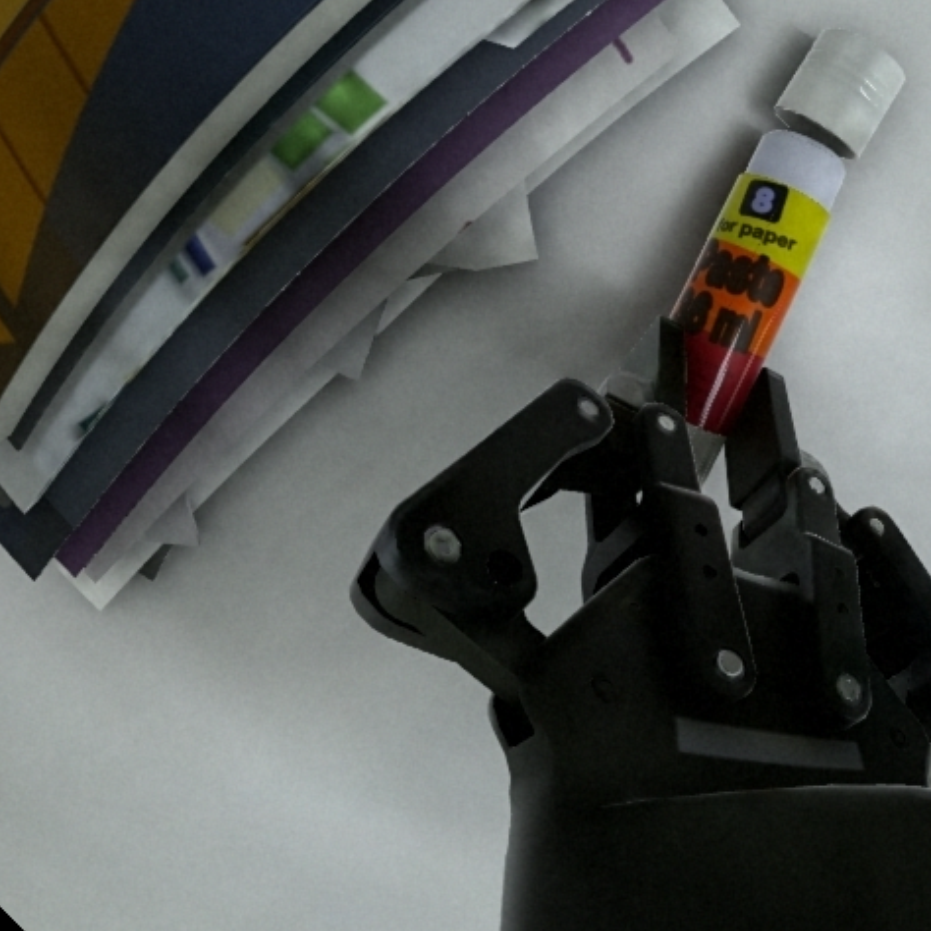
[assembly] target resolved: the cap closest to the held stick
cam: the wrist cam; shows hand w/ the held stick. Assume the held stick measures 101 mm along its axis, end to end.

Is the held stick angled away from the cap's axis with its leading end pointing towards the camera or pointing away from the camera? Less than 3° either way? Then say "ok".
Away
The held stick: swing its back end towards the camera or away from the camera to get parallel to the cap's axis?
Away
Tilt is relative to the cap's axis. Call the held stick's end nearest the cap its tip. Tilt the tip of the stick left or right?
Right
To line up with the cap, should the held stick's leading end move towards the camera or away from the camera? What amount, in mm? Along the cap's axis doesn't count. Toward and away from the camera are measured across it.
Hard to tell from this view: probably between 3 mm towards and 9 mm away. I'd look again from closer, or from another side.
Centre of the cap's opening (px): x=815, y=134
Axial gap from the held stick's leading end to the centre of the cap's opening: 5 mm
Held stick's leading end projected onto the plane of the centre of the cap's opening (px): x=816, y=134
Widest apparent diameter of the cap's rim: 91 px
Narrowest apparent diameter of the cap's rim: 19 px
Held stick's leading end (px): x=806, y=150
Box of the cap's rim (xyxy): [776, 108, 854, 159]
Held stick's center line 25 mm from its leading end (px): x=771, y=225
